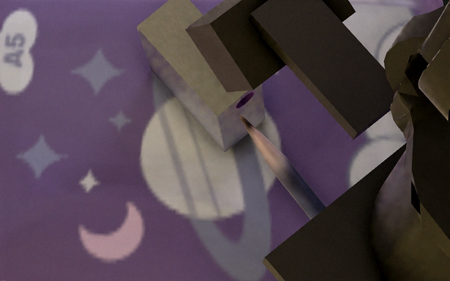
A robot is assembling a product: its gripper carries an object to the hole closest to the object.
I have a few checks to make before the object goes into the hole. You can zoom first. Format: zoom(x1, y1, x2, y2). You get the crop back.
zoom(190, 80, 300, 190)
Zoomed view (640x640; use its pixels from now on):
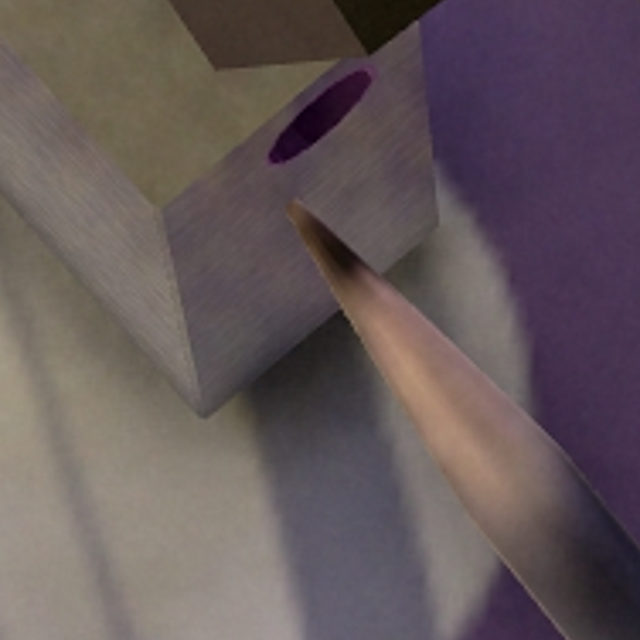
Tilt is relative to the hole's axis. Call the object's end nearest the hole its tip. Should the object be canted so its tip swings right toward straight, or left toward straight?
Left
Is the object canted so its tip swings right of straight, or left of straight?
Right
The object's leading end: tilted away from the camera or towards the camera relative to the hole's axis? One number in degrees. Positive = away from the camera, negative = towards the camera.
-10.7
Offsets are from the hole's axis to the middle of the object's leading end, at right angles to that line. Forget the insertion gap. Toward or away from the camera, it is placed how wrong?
Too much toward the camera
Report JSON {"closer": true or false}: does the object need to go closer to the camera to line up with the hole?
{"closer": false}
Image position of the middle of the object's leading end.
(290, 203)
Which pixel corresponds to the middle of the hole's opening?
(321, 116)
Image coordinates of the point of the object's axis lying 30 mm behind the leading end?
(595, 582)
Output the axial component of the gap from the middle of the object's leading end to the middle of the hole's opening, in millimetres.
3.2 mm
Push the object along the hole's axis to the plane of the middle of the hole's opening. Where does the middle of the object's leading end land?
(256, 165)
